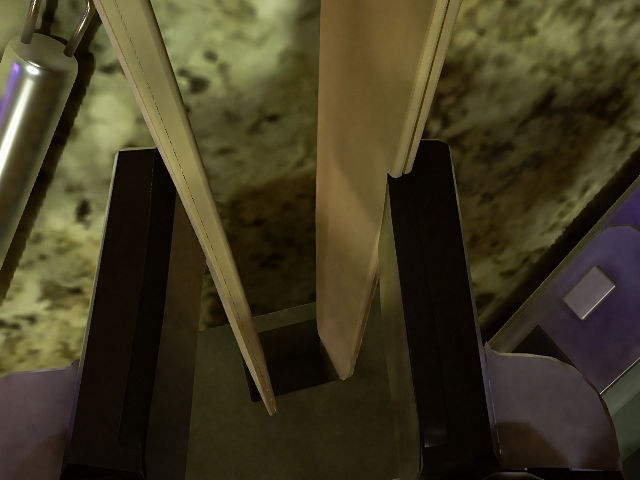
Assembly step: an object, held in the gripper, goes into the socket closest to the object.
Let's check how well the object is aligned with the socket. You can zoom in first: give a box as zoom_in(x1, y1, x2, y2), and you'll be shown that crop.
zoom_in(190, 220, 450, 480)
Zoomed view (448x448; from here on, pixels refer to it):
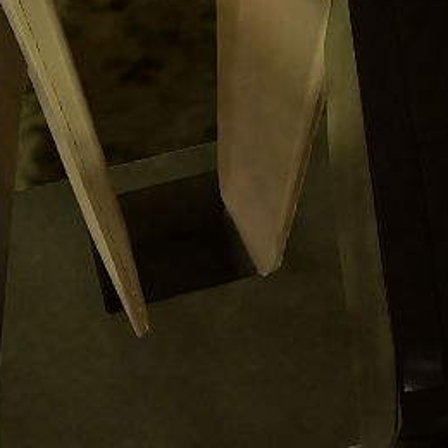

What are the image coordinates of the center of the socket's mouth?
(168, 238)

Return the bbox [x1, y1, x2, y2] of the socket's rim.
[81, 166, 257, 314]

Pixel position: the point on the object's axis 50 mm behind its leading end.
(180, 190)

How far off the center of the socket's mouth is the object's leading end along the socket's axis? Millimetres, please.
Unclear when looking along the axis: probably 0 to 21 mm. A side view would help.

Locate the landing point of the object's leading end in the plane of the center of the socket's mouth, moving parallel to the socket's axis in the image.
(187, 276)

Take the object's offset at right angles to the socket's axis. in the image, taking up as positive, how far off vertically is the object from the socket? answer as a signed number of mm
-6.7 mm

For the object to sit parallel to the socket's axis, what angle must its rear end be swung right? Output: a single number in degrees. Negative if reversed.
0

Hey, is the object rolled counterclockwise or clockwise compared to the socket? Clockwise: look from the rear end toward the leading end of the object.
counterclockwise

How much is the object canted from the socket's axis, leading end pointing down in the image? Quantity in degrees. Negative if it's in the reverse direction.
-4

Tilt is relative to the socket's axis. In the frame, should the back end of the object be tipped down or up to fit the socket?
up
